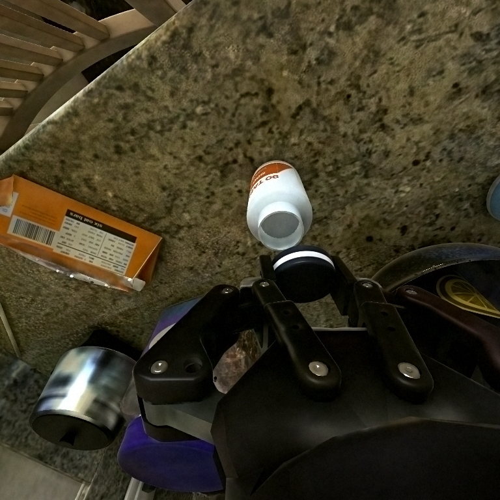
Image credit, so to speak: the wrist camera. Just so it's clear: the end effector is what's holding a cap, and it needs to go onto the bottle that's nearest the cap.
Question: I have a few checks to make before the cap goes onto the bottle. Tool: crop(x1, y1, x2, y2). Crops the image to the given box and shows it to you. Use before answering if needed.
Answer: crop(220, 180, 350, 310)
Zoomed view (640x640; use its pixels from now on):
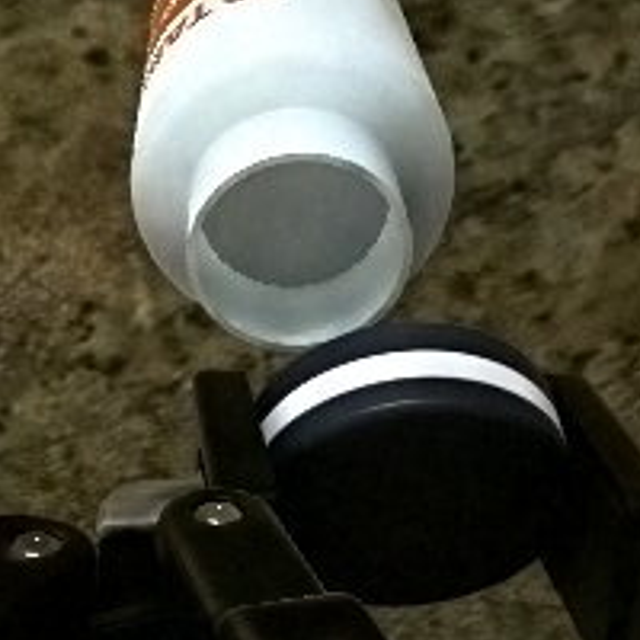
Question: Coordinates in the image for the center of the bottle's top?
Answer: (299, 256)
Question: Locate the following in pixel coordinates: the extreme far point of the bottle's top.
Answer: (315, 350)
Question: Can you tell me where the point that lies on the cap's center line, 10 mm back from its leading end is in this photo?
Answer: (407, 490)
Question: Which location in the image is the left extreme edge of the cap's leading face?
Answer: (246, 453)
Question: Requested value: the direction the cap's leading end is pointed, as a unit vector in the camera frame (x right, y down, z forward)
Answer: [0.00, -0.69, 0.72]
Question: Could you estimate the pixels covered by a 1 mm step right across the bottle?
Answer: 7.2
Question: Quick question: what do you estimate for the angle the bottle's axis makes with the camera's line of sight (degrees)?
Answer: 28.1 deg
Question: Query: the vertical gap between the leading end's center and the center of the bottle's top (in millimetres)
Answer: 23 mm
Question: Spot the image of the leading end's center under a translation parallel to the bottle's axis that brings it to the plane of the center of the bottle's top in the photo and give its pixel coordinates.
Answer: (378, 339)
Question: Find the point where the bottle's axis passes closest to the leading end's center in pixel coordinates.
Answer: (309, 342)
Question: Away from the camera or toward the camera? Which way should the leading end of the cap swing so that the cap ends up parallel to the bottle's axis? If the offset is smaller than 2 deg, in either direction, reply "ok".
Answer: away
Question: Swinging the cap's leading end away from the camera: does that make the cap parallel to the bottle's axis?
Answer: yes
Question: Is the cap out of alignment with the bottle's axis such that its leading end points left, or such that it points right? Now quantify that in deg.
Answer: 0.0 deg
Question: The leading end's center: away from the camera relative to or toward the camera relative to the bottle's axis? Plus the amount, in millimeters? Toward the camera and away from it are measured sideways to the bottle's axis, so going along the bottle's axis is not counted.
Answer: away, 16 mm
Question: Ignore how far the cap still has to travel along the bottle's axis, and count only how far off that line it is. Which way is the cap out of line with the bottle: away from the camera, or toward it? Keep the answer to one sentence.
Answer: It is out of line away from the camera.
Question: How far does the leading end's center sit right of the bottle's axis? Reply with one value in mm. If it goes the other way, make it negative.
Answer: 9
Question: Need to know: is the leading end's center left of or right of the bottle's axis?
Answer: right
